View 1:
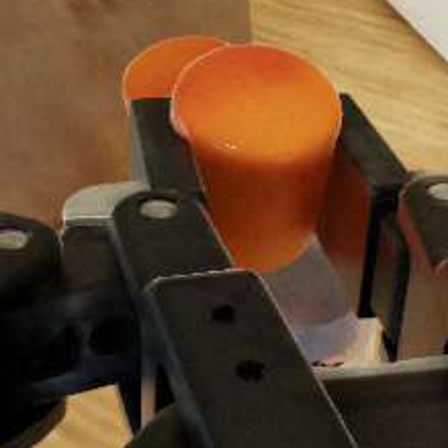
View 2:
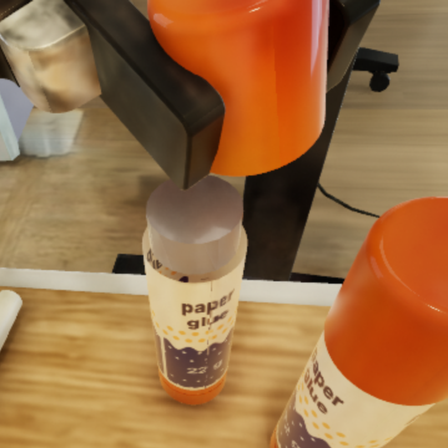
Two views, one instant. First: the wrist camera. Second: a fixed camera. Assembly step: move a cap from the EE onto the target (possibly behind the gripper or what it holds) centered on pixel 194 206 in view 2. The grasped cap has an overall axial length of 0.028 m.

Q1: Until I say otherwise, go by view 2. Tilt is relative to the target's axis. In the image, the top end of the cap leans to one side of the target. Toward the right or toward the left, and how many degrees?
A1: Toward the left, 11°
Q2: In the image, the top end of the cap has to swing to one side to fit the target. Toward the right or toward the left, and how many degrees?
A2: Toward the right, 11°
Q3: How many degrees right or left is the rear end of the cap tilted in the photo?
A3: 11° left.
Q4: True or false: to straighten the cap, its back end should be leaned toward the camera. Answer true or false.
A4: false
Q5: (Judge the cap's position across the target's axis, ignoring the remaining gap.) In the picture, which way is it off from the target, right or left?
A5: right
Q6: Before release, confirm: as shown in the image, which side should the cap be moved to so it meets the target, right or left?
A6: Left
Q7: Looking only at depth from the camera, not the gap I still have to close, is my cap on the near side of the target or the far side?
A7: It's on the far side.
